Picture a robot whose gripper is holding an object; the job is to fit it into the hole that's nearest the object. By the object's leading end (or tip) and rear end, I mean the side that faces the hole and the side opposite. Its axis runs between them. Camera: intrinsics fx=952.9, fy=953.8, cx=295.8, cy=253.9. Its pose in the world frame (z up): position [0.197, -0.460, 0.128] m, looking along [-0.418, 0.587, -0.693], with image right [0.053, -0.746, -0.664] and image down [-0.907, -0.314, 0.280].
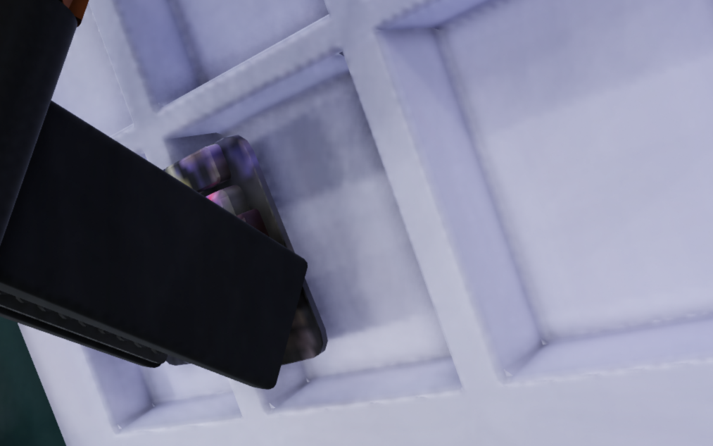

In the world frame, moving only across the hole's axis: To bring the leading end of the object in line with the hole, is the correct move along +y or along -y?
-y
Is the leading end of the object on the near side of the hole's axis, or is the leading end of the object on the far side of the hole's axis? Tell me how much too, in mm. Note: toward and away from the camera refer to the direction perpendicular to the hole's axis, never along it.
Far side, 9.9 mm
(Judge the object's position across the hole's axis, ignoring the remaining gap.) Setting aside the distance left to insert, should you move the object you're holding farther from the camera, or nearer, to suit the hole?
Nearer
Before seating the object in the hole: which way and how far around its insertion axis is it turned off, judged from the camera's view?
counterclockwise 2°
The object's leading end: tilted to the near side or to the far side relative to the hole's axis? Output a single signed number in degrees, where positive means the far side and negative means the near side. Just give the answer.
1
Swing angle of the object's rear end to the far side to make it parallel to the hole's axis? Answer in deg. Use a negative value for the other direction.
1
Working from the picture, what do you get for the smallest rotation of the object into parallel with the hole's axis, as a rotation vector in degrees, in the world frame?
[-1, 0, 0]
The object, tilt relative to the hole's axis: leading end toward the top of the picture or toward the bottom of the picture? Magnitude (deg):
Up, 1 degree
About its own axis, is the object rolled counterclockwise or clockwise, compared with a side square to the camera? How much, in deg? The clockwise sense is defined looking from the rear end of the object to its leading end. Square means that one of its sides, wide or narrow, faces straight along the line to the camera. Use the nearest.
Clockwise, 2 degrees
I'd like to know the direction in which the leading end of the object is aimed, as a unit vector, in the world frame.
[0.01, 0.02, -1.00]
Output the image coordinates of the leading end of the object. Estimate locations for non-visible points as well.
x=240, y=258
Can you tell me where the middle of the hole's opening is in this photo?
x=297, y=251
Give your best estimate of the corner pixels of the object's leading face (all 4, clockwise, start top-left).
x=155, y=175, x=244, y=127, x=334, y=351, x=236, y=374
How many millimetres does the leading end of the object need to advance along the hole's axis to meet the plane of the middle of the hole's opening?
4.0 mm
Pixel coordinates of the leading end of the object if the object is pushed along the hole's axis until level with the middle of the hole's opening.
x=256, y=252
